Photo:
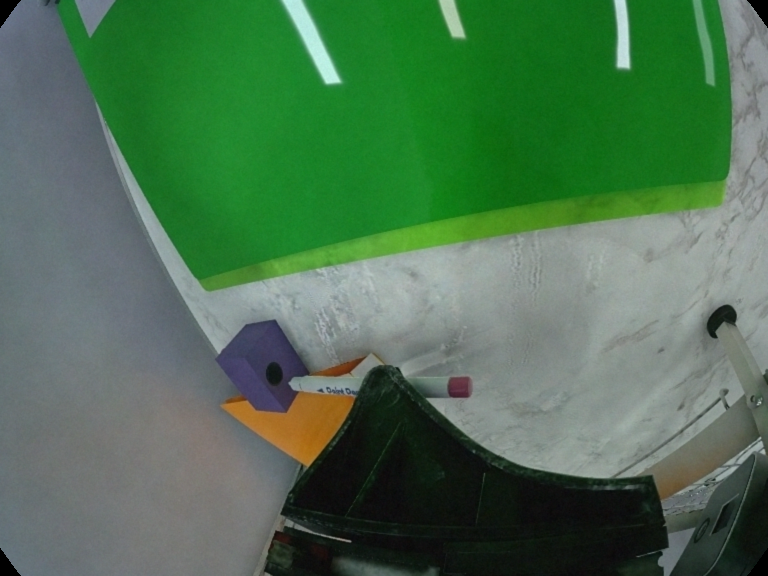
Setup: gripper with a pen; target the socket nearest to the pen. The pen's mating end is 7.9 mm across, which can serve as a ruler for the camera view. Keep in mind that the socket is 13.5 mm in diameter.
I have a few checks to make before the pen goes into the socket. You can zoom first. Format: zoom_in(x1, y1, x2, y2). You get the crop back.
zoom_in(240, 330, 340, 430)
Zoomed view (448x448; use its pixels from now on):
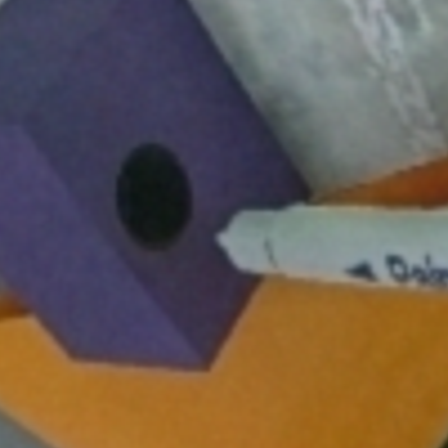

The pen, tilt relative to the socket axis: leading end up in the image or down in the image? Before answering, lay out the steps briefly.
Leading end at (221, 238)
30 mm back along its center line: (388, 250)
If it were straight, that would be at (403, 235)
The difference has a component of 13.9 px down in the image
At about 8.25 px/mm, that's 13.9 / 8.25 = 1.7 mm
Its back end leans asin(1.7 / 30) = 3° that way, so its leading end points up in the image
So: Up

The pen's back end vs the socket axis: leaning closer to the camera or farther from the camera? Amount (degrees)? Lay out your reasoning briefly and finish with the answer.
If it were straight, the pen would be seen about 47° from end-on
It's seen about 41° from end-on
Its back end leans 47 - 41 = 6° closer to the camera, so its leading end points farther from the camera
So: Closer, 6°

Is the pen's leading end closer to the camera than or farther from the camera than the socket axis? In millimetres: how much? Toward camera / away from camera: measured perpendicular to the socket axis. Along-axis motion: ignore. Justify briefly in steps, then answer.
Leading end at (221, 238), socket at (155, 197)
Gap along the axis ≈ 18.8 mm
Pushed straight in, it lands at (125, 237)
Its miss has a component of 31.7 px closer to the camera
Scale that way ≈ 4.97 px/mm
Offset = 31.7 / 4.97 = 6.4 mm
So: Closer, 6.4 mm

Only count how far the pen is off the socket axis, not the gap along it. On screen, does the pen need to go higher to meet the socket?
Yes

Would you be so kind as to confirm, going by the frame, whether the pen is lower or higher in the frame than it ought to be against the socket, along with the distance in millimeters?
Lower, 5.8 mm

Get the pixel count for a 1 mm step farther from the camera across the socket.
4.9

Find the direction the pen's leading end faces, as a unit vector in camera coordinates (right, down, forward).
[-0.85, 0.14, 0.51]
